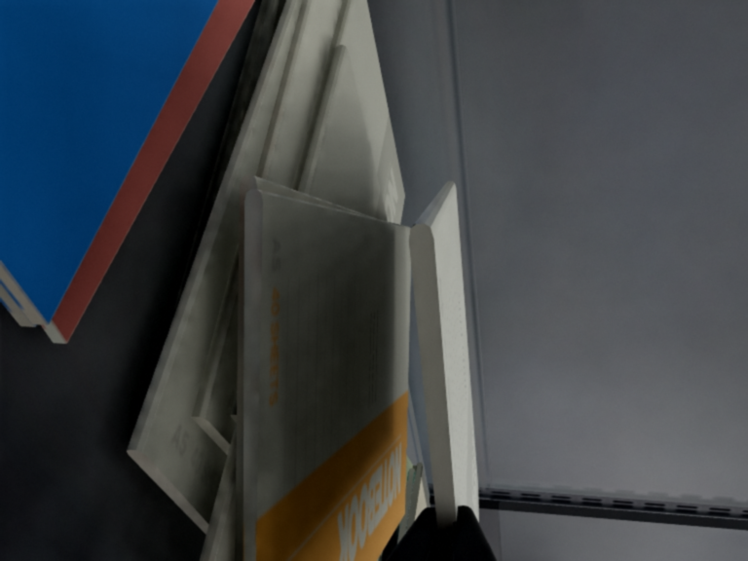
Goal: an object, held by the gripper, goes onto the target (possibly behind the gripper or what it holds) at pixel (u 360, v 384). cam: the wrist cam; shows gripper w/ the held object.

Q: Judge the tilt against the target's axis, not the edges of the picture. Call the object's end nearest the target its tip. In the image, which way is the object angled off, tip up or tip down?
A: Tip down

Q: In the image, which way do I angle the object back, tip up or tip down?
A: Tip up

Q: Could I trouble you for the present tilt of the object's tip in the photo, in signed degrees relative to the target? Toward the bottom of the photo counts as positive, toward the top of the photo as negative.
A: +7°

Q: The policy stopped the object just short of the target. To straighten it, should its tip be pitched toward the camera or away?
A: Its tip should be pitched away from the camera.

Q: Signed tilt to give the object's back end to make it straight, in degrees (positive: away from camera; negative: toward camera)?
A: -4°

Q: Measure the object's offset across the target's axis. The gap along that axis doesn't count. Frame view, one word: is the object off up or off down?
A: down

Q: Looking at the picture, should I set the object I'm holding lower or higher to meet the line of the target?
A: higher

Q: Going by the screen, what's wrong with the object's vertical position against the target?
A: It's low

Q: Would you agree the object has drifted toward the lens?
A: Yes
